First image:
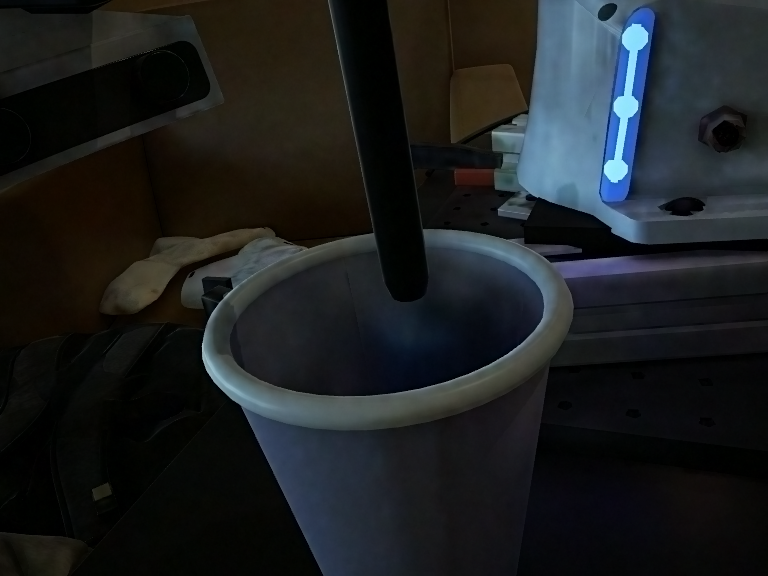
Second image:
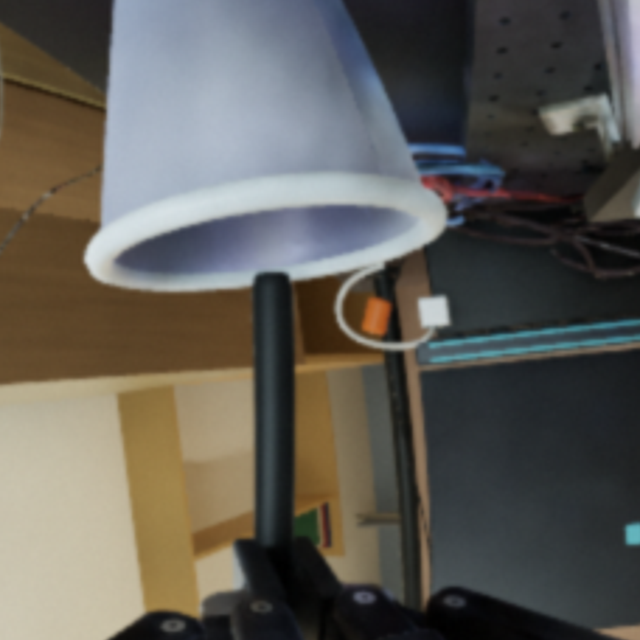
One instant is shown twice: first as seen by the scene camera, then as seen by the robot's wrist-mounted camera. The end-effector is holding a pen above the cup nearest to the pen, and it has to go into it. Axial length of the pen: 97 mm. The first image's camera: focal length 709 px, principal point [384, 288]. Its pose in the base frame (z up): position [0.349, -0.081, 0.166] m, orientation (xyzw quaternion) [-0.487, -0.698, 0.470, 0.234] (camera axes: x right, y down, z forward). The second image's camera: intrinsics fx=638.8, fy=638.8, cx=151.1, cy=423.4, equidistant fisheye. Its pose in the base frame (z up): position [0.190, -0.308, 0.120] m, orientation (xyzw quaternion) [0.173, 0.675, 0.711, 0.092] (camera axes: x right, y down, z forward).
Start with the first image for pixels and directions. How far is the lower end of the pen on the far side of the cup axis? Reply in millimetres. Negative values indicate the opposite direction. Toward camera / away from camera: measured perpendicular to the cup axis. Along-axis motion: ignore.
-4.9
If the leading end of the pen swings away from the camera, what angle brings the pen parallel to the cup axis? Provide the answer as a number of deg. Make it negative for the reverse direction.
-6
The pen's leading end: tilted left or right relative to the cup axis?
right
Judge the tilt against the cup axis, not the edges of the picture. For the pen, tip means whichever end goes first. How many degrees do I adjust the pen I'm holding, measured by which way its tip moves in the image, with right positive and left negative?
-2°
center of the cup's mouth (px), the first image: [383, 297]
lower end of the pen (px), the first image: [408, 291]
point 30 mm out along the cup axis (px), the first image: [365, 179]
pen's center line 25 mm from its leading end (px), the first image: [392, 195]
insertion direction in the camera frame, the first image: [0.13, 0.88, 0.45]
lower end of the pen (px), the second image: [271, 274]
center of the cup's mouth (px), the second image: [269, 255]
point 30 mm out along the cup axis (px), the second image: [285, 377]
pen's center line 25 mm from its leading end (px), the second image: [273, 371]
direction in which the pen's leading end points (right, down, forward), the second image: [-0.02, -1.00, -0.08]
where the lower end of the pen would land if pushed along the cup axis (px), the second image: [269, 262]
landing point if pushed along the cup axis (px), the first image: [410, 303]
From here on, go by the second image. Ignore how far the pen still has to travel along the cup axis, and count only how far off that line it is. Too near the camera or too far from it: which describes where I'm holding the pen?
Too far from it.
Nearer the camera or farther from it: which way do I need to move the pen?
Nearer the camera.
